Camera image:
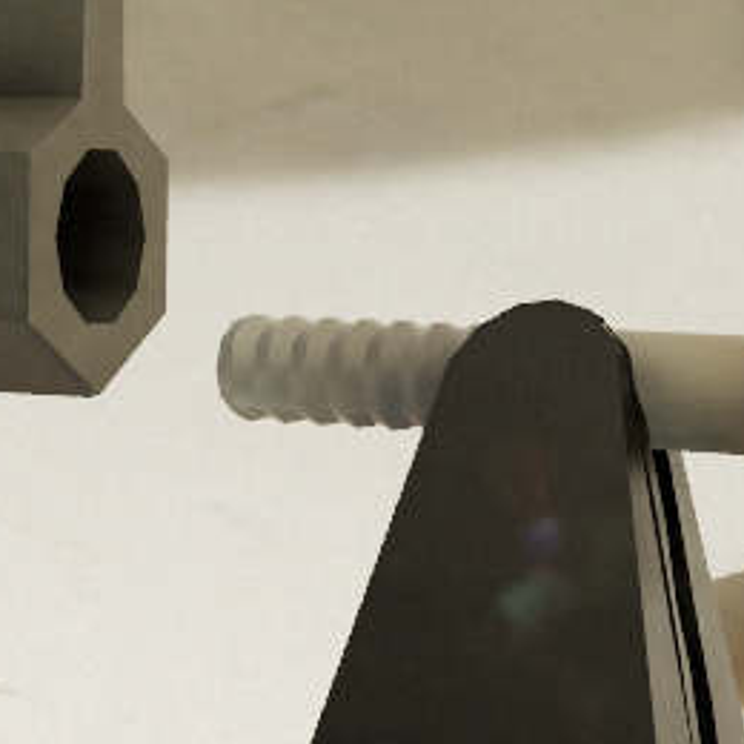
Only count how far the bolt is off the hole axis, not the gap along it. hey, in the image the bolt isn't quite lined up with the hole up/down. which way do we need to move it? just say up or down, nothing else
up

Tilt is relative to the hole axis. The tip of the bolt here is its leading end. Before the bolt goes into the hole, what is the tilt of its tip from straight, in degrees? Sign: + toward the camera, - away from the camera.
-4°
